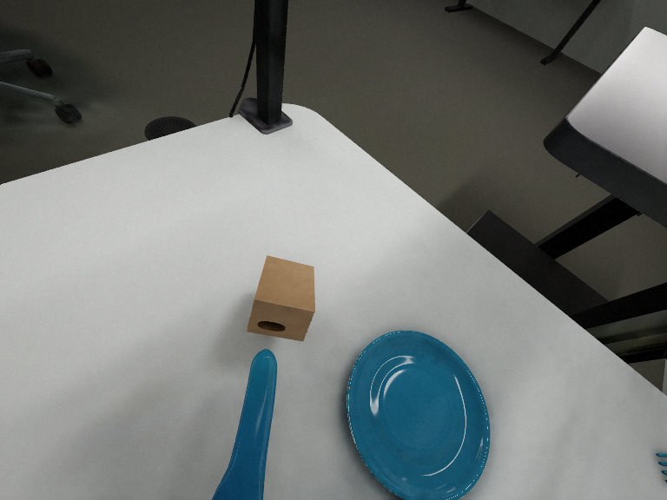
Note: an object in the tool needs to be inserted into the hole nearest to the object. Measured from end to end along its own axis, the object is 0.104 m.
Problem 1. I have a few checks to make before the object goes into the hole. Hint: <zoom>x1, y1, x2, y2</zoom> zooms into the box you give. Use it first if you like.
<zoom>180, 280, 350, 450</zoom>
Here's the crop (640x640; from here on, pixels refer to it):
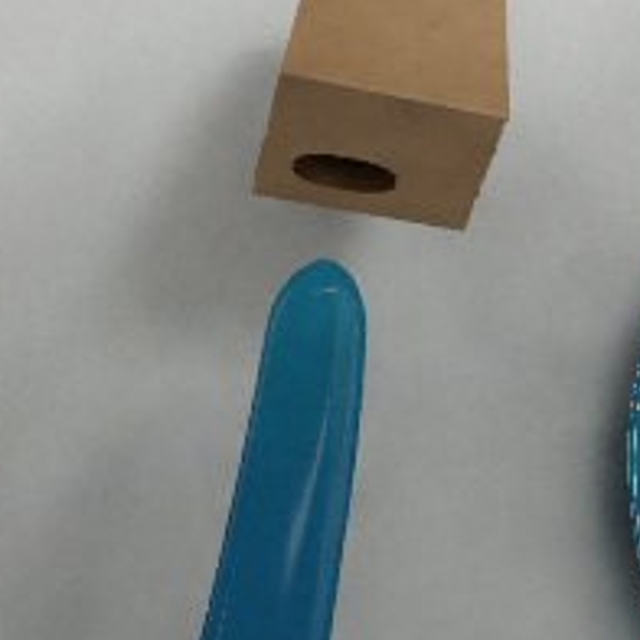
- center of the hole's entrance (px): x=345, y=174
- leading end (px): x=327, y=264
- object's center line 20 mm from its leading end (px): x=301, y=422
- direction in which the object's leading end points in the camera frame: [-0.07, -0.55, 0.83]
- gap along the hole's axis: 12.6 mm
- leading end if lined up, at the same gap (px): x=332, y=246
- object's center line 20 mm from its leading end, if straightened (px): x=301, y=411
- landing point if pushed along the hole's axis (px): x=339, y=191
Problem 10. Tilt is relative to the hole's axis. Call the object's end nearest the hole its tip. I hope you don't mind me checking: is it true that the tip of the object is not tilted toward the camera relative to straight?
No
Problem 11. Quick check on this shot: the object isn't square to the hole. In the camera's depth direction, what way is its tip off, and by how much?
Toward the camera, 5°
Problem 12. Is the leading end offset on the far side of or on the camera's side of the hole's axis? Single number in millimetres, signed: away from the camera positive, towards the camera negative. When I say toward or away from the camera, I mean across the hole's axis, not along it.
+3.3
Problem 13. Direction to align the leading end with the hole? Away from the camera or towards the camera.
towards
